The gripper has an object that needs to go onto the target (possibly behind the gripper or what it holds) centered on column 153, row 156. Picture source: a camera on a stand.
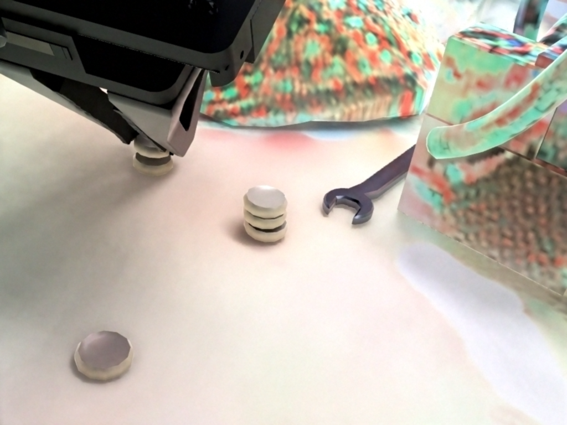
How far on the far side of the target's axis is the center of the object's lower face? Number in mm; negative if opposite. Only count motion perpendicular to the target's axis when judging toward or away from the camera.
0

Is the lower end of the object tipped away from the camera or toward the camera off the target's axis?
Toward

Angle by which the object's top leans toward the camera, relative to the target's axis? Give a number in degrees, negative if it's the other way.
-3
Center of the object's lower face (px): (153, 149)
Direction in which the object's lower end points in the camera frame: [-0.16, 0.84, 0.52]
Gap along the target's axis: 3 mm
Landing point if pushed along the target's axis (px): (153, 156)
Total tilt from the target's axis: 4°
